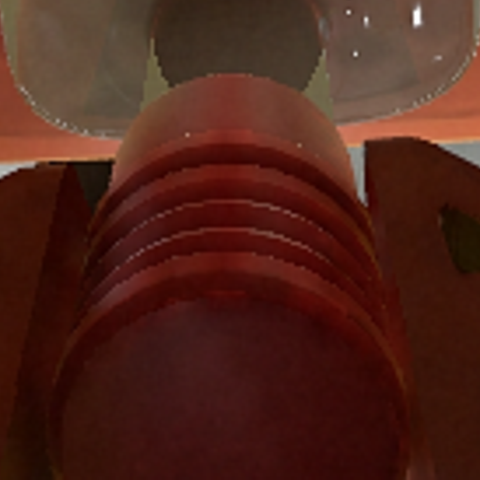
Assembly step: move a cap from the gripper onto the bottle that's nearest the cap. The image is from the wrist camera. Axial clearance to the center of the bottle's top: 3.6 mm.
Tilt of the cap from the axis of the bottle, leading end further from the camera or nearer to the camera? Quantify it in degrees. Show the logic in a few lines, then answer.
If it were straight, the cap would be seen about 27° from end-on
It's seen about 25° from end-on
Its back end leans 27 - 25 = 2° nearer to the camera, so its leading end points further from the camera
Final answer: further, 2°
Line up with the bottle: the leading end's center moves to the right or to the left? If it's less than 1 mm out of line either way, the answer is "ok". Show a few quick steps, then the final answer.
Leading end at (233, 184), bottle at (235, 167)
Gap along the axis ≈ 3.6 mm
Pushed straight on, it lands at (233, 165)
Its miss has a component of 2.4 px to the left
Scale that way ≈ 11.31 px/mm
Offset = 2.4 / 11.31 = 0.2 mm
Final answer: ok
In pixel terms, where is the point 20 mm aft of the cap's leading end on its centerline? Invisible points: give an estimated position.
(230, 306)
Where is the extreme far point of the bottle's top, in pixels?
(234, 261)
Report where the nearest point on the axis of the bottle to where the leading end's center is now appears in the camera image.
(235, 186)
